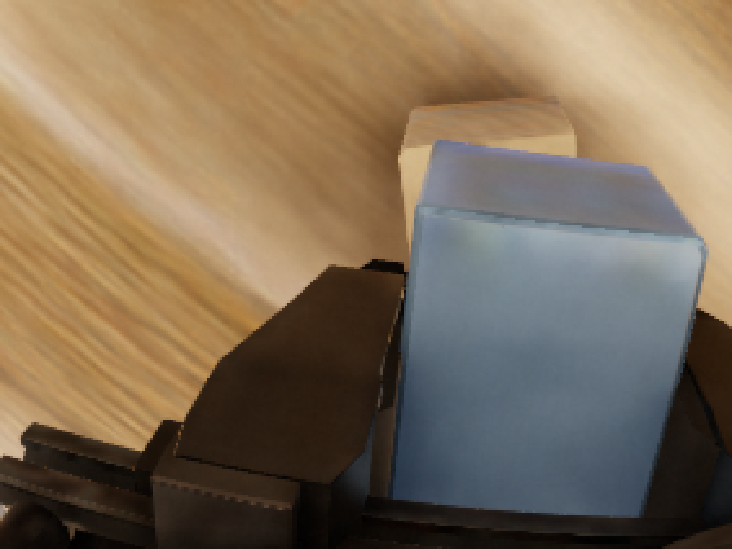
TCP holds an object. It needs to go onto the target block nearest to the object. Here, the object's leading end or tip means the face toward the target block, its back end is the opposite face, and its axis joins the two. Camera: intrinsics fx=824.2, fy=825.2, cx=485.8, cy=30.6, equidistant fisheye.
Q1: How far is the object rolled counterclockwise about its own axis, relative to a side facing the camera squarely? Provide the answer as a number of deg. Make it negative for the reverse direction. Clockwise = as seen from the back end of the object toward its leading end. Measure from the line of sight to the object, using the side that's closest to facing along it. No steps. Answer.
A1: -11.7
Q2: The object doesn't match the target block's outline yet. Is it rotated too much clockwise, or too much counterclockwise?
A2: It's rotated too much clockwise.
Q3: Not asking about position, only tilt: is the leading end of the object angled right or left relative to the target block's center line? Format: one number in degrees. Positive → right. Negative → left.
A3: 0.9
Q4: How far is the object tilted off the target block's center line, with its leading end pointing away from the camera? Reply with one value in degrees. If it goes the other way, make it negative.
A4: 2.3
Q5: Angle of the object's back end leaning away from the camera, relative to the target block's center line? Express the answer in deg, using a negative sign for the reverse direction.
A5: -2.3
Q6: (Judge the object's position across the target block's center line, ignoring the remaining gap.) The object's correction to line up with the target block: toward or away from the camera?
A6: Away
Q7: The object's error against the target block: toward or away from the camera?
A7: Toward
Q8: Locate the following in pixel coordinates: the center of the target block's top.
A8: (498, 305)
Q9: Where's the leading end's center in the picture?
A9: (515, 353)
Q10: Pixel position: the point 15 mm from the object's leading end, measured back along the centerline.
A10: (519, 406)
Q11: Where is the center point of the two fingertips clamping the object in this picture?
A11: (517, 362)
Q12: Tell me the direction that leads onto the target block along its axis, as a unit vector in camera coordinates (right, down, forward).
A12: [-0.02, -0.13, 0.99]
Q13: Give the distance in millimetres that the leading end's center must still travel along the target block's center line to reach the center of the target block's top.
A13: 26.2 mm
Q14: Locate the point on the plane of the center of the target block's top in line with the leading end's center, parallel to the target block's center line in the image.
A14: (507, 278)
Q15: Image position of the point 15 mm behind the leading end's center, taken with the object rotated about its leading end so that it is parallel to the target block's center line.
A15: (521, 410)
